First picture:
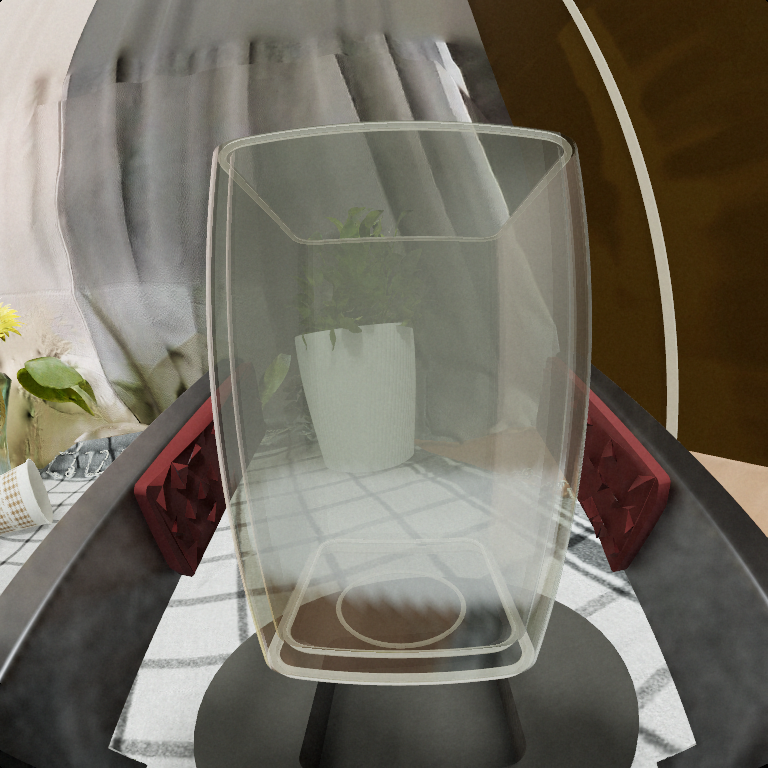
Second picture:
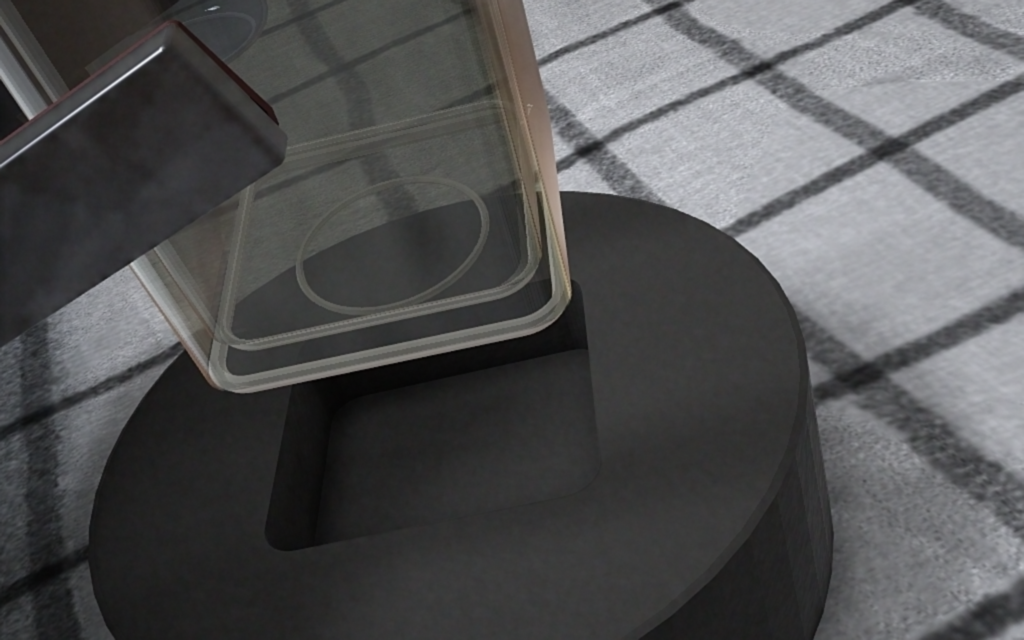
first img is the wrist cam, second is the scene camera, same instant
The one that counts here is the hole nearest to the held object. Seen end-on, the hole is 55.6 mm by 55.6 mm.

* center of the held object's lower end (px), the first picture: [401, 605]
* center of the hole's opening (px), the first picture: [410, 696]
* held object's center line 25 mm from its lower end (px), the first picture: [401, 516]
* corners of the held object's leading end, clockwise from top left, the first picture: [314, 550], [487, 548], [541, 675], [259, 676]
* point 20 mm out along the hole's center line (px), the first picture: [404, 653]
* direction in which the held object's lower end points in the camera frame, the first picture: [0.02, 1.00, 0.08]
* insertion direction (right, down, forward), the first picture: [0.12, 0.99, 0.10]
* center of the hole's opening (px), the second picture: [433, 402]
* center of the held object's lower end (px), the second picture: [392, 244]
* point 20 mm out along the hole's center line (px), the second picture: [395, 314]
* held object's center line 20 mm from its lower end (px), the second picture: [350, 142]
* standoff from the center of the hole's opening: 33.4 mm
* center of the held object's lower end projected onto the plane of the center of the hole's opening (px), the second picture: [455, 398]
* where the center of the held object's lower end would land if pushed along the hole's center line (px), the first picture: [412, 685]
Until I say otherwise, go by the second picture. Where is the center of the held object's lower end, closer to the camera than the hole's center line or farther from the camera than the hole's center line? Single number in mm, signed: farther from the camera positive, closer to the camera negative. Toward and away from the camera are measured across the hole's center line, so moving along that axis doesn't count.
-1.5
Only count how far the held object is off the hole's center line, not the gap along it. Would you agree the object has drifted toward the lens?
Yes
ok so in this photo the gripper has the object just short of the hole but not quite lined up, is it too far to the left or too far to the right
too far to the right
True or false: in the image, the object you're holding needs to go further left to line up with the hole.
True
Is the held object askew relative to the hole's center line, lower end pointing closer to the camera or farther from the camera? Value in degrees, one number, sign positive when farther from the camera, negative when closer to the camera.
5.8
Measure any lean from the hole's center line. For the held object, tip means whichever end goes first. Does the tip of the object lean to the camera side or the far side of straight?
It leans to the far side, by 5.8°.
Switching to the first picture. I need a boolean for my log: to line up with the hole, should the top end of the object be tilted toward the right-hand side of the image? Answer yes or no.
no
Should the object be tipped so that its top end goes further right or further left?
left
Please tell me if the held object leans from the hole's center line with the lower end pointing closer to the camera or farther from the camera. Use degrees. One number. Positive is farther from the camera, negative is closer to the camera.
-0.9
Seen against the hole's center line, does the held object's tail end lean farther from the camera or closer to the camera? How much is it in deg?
0.9° farther
